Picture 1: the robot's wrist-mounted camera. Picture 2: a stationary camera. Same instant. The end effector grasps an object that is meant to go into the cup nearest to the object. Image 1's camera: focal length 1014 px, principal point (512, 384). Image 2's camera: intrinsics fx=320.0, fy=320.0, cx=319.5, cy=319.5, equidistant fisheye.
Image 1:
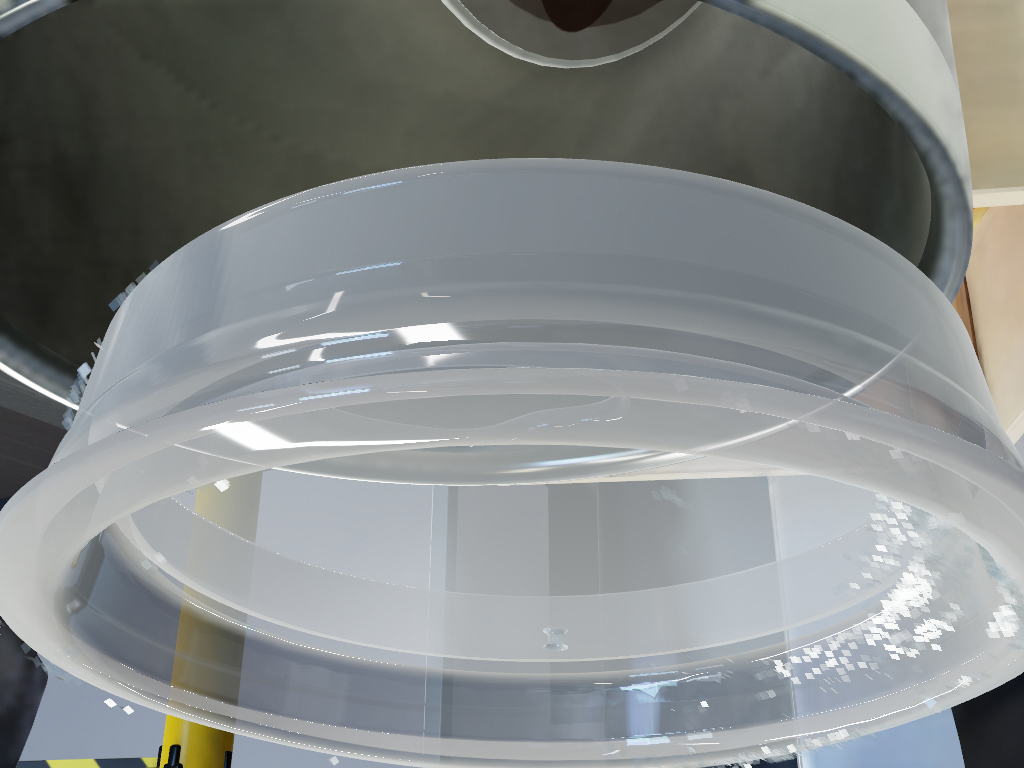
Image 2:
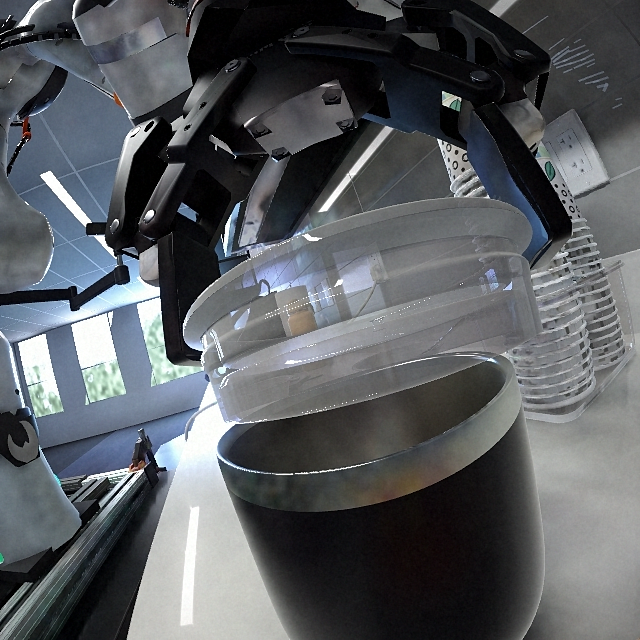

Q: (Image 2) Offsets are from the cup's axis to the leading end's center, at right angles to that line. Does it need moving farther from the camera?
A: Yes.
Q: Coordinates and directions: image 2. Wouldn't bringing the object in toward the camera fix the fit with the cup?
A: No
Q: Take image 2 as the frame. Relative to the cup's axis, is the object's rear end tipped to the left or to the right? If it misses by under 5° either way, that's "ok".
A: ok
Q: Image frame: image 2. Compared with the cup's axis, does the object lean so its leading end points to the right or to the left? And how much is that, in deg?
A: 0°
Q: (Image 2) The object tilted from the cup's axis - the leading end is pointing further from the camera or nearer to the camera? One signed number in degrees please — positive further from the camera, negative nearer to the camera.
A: -8
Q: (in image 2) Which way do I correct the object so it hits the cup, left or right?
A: left
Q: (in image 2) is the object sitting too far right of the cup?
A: yes
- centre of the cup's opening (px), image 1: (438, 330)
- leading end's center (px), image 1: (528, 450)
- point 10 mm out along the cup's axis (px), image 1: (433, 449)
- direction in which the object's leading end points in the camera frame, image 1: [0.01, -0.85, 0.53]
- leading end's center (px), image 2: (382, 376)
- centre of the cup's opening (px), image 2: (361, 398)
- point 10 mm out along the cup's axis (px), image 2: (350, 361)
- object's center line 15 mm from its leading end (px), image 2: (363, 313)
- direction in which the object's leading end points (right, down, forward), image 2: [0.26, 0.95, -0.16]
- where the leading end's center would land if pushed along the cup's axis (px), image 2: (389, 402)
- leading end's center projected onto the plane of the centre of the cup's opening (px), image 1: (528, 383)
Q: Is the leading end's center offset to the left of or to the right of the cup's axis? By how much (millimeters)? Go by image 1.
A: 7.6 mm right
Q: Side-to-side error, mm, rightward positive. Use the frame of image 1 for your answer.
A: 7.6 mm
